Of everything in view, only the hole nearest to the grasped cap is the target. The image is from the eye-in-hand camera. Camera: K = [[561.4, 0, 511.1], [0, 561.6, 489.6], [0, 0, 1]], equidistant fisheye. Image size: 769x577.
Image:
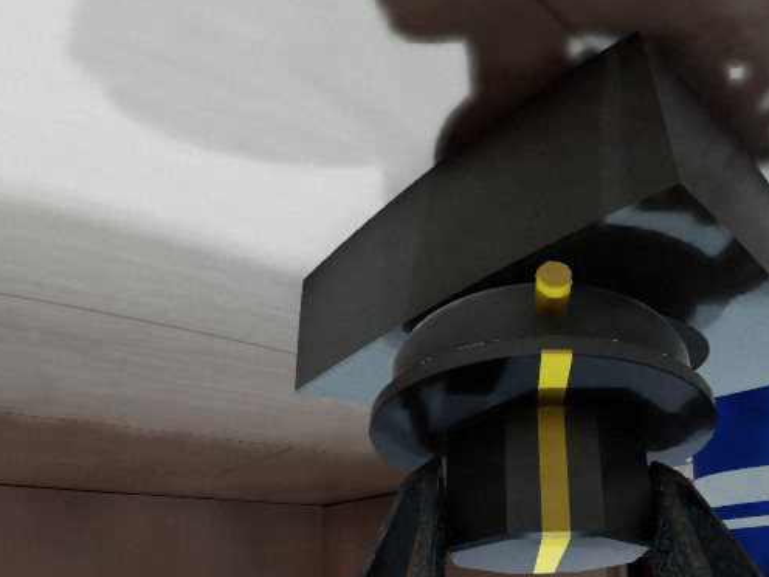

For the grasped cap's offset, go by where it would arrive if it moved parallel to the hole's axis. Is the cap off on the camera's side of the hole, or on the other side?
the camera's side
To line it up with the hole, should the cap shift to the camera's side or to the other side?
the other side
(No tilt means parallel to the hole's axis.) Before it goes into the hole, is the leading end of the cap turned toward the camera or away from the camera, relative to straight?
away
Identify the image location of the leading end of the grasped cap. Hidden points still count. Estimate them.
[540, 367]
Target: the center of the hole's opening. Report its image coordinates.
[577, 365]
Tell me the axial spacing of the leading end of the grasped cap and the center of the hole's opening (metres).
0.012
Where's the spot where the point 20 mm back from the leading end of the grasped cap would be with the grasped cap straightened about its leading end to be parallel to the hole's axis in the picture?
[545, 448]
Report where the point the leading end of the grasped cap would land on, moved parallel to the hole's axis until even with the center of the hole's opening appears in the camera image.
[537, 321]
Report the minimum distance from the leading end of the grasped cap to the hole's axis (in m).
0.036
